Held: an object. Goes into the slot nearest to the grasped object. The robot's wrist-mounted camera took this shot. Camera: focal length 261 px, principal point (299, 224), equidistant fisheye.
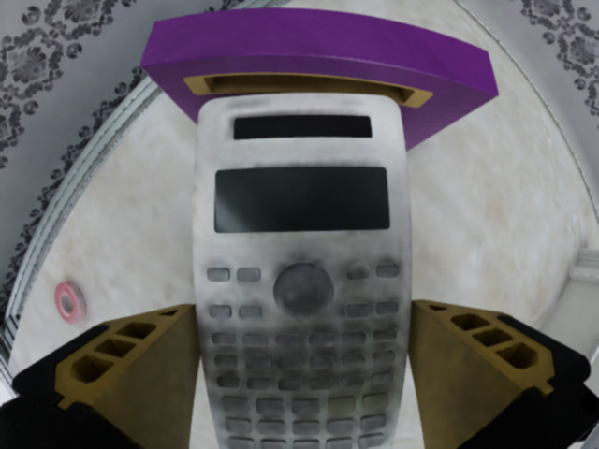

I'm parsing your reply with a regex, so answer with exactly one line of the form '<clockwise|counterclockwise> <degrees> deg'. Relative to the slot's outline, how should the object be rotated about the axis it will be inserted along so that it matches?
clockwise 2 deg

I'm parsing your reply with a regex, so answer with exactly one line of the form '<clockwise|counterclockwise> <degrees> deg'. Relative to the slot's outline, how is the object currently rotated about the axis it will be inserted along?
counterclockwise 2 deg

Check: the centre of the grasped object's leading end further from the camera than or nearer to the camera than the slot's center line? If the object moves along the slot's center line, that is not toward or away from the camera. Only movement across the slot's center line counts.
further

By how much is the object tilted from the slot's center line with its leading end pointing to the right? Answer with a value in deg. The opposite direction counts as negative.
-3

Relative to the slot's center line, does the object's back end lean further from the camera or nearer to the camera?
nearer
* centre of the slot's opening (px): (310, 84)
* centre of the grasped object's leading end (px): (299, 99)
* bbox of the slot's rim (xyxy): [202, 77, 416, 104]
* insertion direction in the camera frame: [0.04, -1.00, -0.01]
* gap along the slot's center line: 2.9 mm
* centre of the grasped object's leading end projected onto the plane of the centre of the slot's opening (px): (299, 93)
